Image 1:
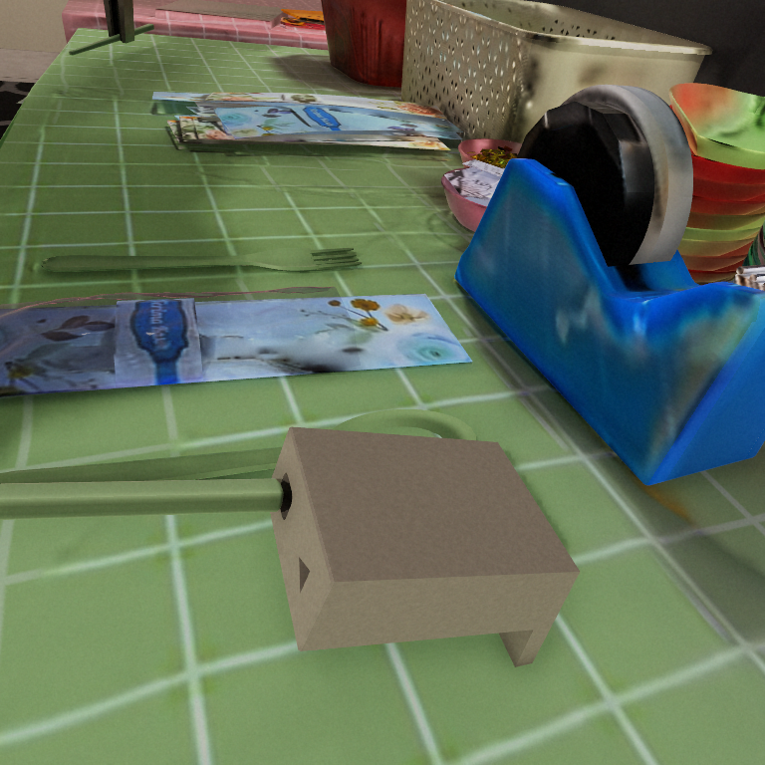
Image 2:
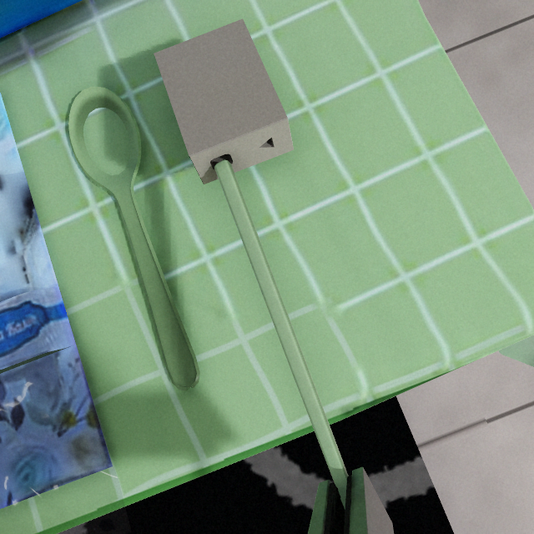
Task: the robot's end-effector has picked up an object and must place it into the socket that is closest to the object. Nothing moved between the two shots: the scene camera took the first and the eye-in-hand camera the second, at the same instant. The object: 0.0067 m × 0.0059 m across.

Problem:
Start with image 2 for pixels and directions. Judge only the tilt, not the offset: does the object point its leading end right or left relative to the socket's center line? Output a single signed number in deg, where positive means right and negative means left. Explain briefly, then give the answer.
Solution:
Leading end at [222, 164]
50 mm back along its center line: [261, 267]
If it were straight, that would be at [259, 264]
The difference has a component of 0.7 px right
At about 2.56 px/mm, that's 0.7 / 2.56 = 0.3 mm
Its back end leans asin(0.3 / 50) = 0° that way
So: 0
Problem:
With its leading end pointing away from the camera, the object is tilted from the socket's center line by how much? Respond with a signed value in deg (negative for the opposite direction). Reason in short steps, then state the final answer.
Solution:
If it were straight, the object would be seen about 55° from end-on
It's seen about 58° from end-on
Its back end leans 58 - 55 = 3° away from the camera, so its leading end points toward the camera
So: -3
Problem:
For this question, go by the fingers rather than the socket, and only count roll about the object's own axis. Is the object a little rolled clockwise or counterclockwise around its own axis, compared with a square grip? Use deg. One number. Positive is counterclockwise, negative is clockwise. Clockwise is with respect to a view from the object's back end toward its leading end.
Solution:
-1
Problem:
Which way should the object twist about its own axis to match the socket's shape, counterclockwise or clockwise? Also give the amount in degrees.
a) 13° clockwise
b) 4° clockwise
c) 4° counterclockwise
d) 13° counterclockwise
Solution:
a
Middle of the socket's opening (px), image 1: [284, 496]
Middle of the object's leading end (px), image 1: [280, 494]
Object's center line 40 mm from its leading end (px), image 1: [87, 499]
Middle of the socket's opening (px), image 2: [221, 162]
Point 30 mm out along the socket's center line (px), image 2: [243, 219]
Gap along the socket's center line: 1.2 mm
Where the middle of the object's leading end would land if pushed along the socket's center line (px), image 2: [221, 161]
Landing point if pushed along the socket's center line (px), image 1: [285, 495]
